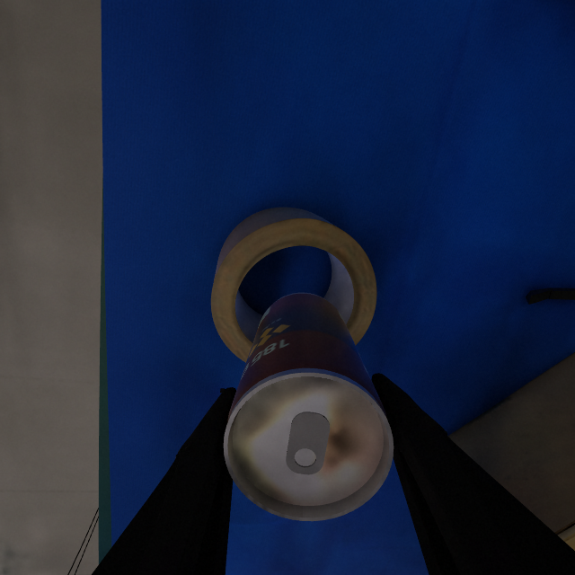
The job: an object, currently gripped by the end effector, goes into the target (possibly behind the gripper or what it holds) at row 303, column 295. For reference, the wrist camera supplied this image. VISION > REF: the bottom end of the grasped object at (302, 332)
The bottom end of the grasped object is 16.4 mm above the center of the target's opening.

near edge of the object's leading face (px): (288, 294)
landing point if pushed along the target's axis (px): (297, 320)
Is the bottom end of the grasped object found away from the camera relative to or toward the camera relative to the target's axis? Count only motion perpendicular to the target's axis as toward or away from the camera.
away
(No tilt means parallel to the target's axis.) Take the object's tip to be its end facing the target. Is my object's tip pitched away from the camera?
Yes.
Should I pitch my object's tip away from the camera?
No.
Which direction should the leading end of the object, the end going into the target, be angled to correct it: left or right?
left
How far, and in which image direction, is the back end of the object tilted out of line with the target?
6° to the left
